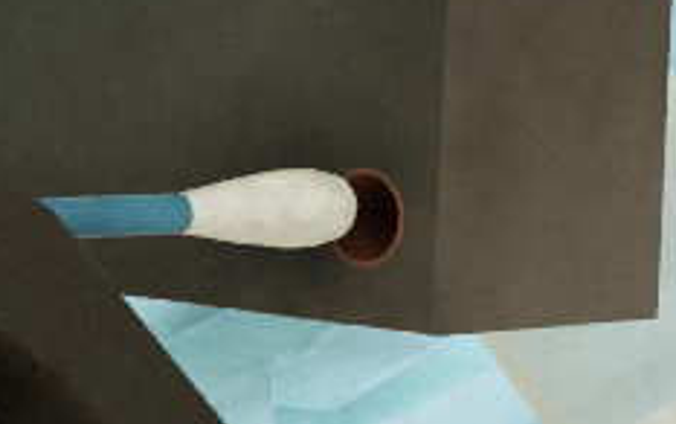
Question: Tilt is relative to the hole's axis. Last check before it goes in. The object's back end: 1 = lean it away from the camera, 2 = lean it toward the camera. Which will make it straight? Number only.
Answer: 2

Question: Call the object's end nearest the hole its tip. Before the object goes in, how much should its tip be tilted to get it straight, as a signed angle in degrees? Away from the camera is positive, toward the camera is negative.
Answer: +4°

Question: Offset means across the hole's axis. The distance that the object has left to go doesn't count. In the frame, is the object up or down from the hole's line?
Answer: It's up from the line in the frame.
